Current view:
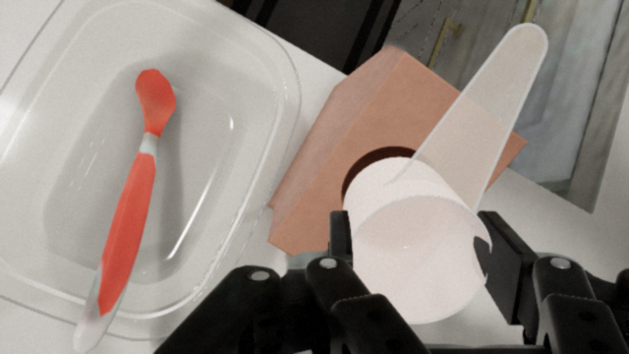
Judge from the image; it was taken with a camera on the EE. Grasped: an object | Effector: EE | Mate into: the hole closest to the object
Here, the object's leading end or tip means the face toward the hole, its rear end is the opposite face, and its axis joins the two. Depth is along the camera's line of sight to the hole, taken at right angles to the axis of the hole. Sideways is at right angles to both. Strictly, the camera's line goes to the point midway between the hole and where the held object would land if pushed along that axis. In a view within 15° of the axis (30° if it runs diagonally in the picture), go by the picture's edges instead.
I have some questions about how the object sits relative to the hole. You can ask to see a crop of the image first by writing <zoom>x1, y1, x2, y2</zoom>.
<zoom>280, 70, 500, 290</zoom>
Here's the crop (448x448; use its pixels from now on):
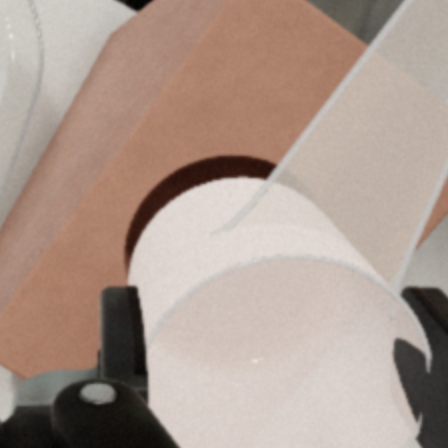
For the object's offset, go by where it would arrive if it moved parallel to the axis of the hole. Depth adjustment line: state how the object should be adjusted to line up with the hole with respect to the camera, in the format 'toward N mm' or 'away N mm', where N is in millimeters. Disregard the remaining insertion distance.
away 3.6 mm
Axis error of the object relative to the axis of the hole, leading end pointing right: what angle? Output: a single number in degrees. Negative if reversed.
0
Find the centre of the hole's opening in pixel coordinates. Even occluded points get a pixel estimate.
(226, 254)
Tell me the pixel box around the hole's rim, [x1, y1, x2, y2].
[124, 155, 328, 346]
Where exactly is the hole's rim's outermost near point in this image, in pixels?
(188, 164)
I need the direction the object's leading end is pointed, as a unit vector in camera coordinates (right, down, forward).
[0.00, -0.34, 0.94]
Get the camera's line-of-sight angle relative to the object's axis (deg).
25°
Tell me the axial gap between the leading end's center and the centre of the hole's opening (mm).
19.5 mm
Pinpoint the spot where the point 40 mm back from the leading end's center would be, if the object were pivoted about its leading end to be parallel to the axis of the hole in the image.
(273, 368)
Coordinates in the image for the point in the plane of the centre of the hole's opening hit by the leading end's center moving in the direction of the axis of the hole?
(219, 241)
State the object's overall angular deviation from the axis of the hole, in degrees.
0°
